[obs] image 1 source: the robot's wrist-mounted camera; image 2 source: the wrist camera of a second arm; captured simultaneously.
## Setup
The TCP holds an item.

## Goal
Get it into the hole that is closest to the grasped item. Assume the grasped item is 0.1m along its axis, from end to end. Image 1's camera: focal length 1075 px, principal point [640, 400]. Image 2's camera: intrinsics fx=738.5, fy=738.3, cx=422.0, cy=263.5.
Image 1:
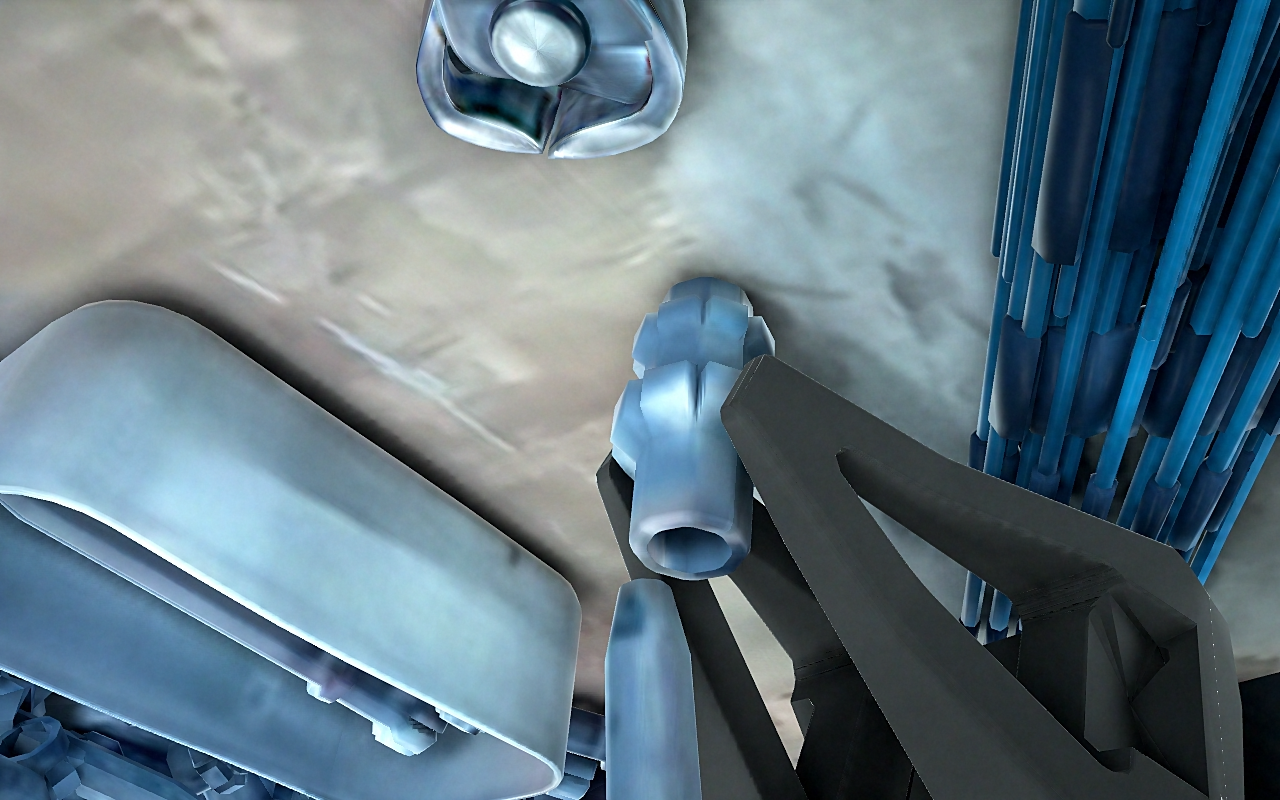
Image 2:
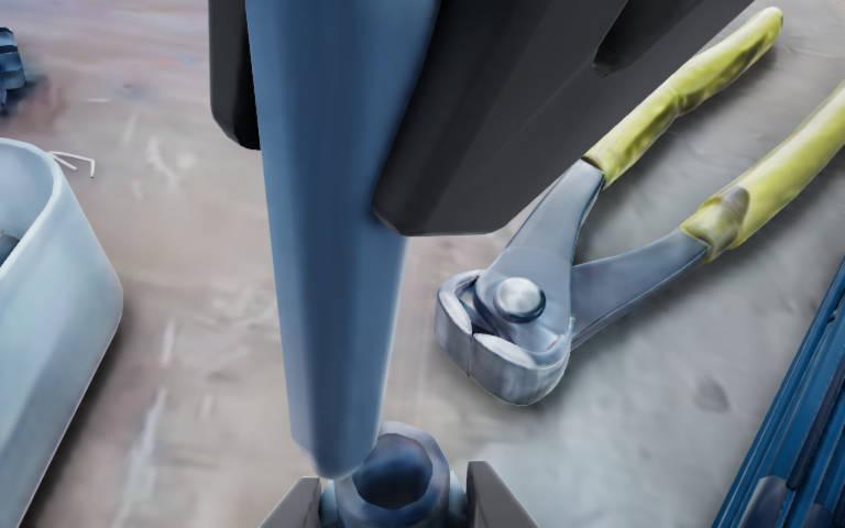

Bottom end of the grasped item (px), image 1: [644, 591]
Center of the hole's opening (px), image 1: [689, 550]
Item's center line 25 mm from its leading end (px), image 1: [653, 791]
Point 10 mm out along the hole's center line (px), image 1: [684, 622]
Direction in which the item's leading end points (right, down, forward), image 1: [-0.04, -0.77, 0.64]
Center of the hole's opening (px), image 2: [392, 470]
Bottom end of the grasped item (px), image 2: [335, 454]
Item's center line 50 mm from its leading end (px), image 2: [341, 190]
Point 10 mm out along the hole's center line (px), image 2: [391, 432]
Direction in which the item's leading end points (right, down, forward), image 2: [-0.10, 0.58, 0.81]
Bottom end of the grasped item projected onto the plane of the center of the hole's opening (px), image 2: [336, 466]
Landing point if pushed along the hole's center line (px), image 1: [646, 567]

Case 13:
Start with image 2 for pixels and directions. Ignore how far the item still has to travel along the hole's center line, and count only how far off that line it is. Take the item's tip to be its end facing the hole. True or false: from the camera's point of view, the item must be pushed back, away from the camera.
False

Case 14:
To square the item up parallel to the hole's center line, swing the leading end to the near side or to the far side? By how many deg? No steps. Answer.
Near side, 6°

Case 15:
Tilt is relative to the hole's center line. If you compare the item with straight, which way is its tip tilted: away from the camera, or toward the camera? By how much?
Away from the camera, 6 degrees

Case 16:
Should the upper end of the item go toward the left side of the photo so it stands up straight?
Yes

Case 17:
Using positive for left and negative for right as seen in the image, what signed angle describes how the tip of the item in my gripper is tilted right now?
4°

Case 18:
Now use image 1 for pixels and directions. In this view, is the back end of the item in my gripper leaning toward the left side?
No
